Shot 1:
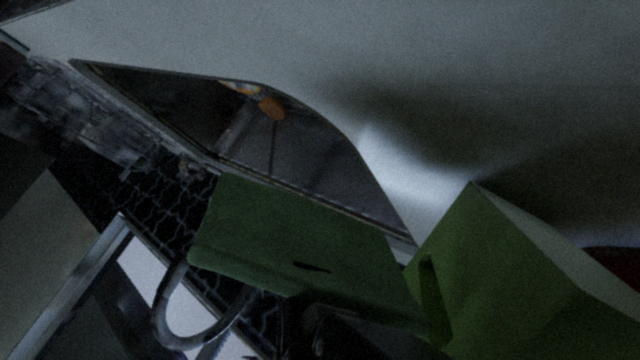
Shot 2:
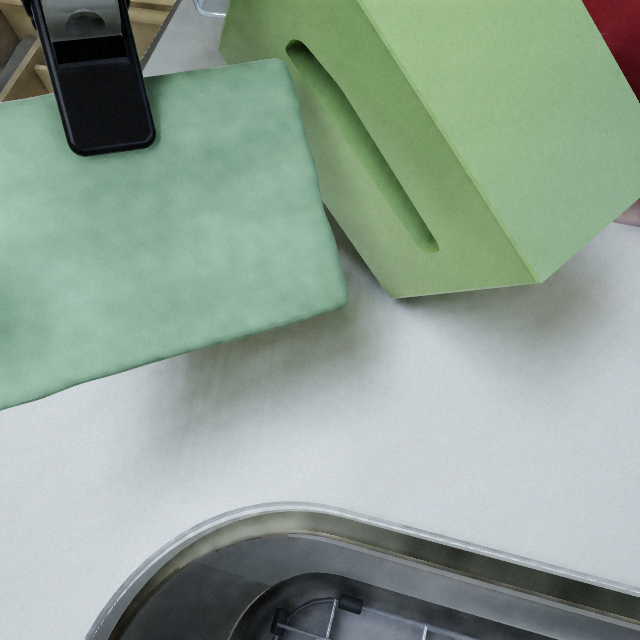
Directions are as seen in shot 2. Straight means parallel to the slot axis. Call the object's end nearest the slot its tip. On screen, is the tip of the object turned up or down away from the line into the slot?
down
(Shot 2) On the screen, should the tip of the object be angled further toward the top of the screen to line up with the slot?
Yes
